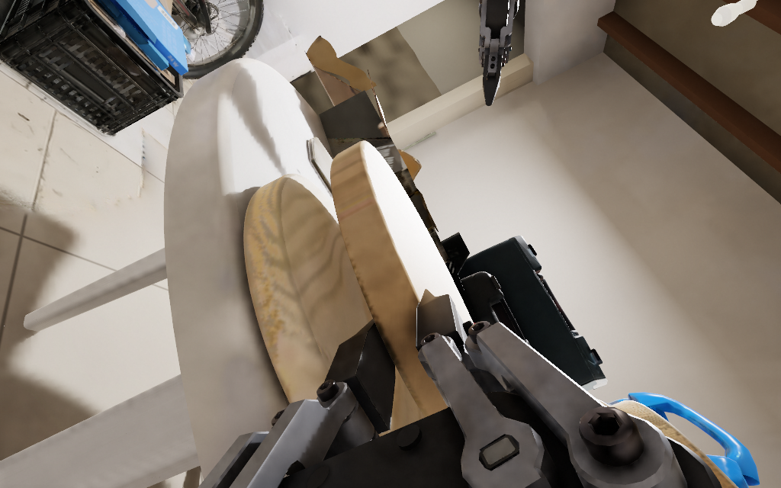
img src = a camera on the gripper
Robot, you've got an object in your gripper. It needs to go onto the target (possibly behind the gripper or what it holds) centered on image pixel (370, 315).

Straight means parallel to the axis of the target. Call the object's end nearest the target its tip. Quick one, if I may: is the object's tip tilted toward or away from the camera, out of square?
Away
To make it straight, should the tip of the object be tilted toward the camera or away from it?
The tip should be tilted 5.0° toward the camera.
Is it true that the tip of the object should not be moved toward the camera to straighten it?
No
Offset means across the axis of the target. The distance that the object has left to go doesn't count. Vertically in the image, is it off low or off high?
Low
